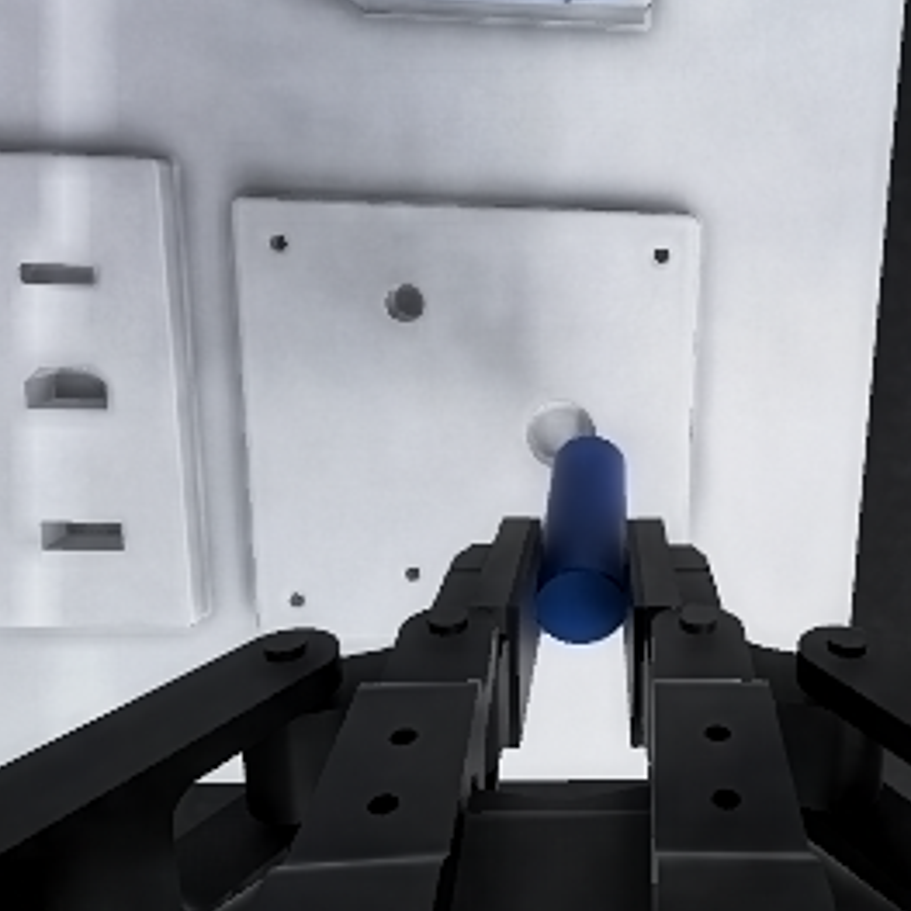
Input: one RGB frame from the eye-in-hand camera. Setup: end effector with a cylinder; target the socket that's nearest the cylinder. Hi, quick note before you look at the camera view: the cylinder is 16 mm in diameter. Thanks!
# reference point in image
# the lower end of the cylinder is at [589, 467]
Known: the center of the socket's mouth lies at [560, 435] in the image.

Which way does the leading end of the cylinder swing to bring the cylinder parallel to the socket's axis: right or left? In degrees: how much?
Left, 1°

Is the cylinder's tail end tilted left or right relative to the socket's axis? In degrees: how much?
Left, 1°

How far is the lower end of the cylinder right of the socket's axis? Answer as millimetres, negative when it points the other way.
+7.7

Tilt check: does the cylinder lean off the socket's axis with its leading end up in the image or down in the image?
Up
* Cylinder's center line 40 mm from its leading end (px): [582, 576]
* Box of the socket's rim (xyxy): [526, 401, 595, 468]
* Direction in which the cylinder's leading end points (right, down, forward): [-0.05, -0.40, 0.92]

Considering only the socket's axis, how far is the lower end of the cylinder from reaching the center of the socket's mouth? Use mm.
Unclear when looking along the axis: roughly 19 to 42 mm. A side view would settle it.
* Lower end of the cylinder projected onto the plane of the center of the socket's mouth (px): [591, 435]
